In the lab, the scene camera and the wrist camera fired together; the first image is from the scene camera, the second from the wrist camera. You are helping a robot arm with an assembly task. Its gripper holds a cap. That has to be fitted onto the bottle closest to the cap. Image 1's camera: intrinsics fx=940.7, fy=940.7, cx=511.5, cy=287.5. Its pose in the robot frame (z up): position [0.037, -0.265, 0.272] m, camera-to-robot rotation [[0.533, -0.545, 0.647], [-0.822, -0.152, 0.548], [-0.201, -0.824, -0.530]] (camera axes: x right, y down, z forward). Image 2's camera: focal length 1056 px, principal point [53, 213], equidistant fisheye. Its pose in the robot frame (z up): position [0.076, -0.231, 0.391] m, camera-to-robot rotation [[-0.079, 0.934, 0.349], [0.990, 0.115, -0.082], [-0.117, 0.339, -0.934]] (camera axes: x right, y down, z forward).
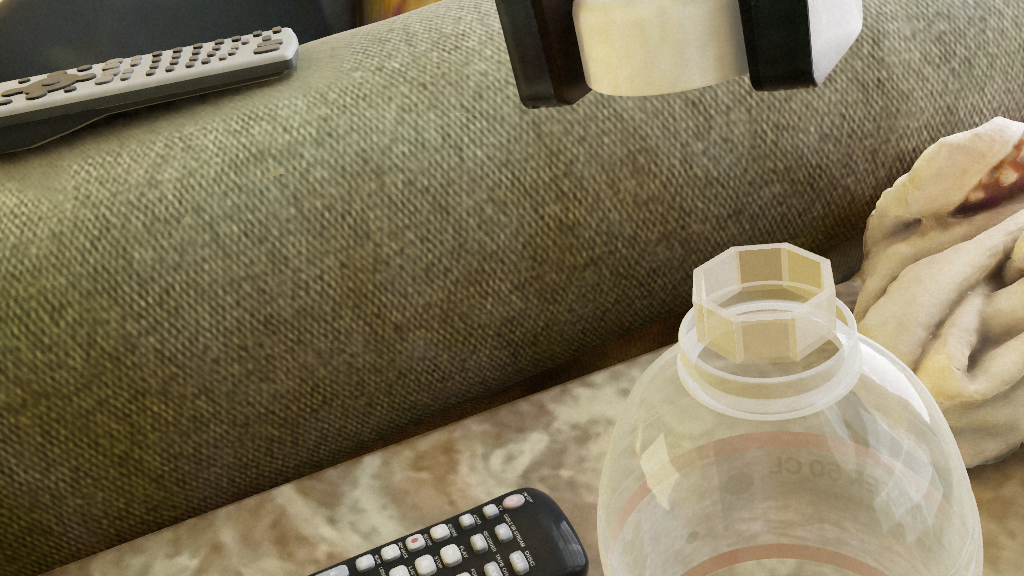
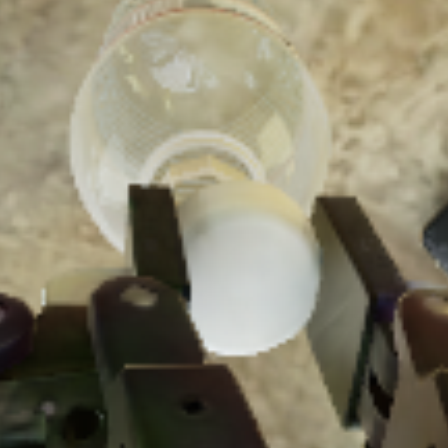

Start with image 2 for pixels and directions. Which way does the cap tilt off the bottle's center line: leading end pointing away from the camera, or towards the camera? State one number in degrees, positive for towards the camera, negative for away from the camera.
3.8

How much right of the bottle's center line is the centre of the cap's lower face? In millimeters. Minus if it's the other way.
5.1

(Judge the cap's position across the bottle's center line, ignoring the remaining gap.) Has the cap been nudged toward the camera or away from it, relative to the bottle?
Toward it

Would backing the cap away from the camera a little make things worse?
No

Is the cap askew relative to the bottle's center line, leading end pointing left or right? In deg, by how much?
5.0° left

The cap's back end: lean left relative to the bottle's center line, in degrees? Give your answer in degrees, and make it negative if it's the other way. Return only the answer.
-5.0
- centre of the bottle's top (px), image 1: [761, 279]
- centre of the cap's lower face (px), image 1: [692, 56]
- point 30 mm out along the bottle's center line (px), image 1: [747, 90]
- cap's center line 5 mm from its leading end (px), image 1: [685, 17]
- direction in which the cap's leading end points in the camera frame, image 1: [0.26, 0.86, 0.44]
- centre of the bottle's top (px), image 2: [204, 218]
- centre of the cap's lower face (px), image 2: [235, 255]
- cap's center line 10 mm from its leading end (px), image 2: [243, 283]
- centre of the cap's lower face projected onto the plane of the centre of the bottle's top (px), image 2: [226, 183]
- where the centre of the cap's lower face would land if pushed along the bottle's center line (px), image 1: [718, 305]

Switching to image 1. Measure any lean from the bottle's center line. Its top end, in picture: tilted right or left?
left

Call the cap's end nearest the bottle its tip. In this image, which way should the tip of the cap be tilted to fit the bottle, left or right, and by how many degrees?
Left, 4.1 degrees
